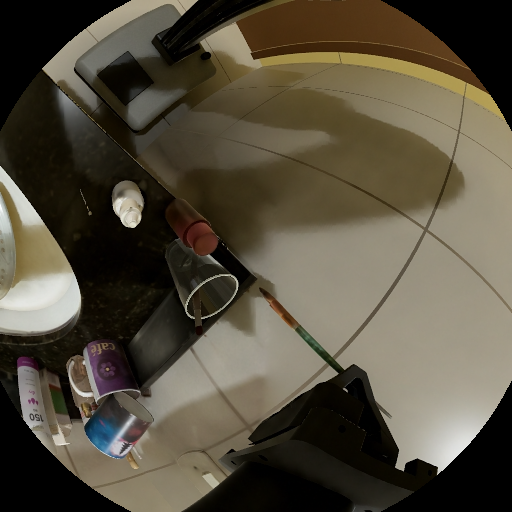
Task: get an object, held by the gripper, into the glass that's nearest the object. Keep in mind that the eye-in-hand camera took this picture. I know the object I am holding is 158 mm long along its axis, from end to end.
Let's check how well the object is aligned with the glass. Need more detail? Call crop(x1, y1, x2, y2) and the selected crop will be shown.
crop(140, 140, 350, 350)
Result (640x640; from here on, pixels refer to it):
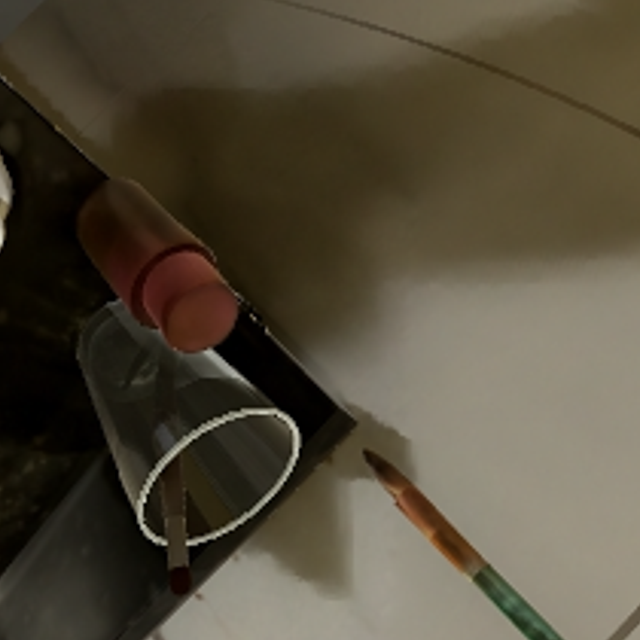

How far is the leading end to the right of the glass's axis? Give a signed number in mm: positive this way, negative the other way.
+42.2

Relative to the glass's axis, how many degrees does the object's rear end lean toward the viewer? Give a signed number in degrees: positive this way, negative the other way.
+5

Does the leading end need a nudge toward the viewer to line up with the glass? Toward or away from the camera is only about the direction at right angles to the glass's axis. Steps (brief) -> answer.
Leading end at x=365, y=451, glass at x=223, y=483
Gap along the axis ≈ 37.8 mm
Pushed straight in, it lands at x=293, y=376
Its miss has a component of 37.5 px toward the viewer
Scale that way ≈ 1.63 px/mm
Offset = 37.5 / 1.63 = 23.0 mm
Answer: No

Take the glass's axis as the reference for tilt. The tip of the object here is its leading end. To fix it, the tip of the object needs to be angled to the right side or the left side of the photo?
It needs to be angled to the left side.

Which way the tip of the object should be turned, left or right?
It should be turned to the left.
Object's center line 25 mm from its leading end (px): x=419, y=506
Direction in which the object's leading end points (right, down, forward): [-0.58, -0.53, 0.62]
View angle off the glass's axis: 58°
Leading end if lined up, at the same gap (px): x=283, y=561
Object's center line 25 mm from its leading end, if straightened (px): x=422, y=508
